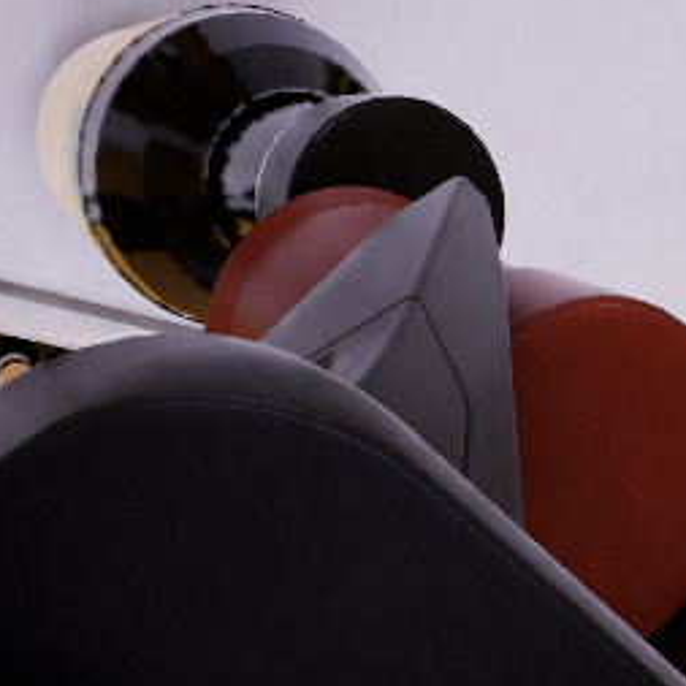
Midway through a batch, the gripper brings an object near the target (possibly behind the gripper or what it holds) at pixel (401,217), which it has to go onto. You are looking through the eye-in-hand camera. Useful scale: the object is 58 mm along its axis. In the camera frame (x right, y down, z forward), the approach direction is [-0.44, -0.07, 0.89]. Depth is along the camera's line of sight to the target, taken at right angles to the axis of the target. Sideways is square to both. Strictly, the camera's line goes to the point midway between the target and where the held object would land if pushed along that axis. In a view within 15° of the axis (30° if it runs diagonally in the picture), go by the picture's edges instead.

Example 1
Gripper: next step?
Tilt the object's tail end 3.6° toward the viewer, pivoting on its leading end. Move the object 16.8 mm toward the top of the picture and 2.2 mm away from the viewer. Then guide it straight on.
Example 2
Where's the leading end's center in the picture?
[349, 334]
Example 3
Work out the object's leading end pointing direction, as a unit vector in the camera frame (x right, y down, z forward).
[-0.50, -0.10, 0.86]
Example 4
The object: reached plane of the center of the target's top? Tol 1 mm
No
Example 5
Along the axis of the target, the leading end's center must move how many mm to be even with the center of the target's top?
8.2 mm
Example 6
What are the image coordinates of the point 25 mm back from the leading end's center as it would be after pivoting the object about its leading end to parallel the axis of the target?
[422, 384]
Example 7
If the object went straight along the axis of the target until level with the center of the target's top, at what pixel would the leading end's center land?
[330, 320]
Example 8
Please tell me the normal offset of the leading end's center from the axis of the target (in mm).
16.9
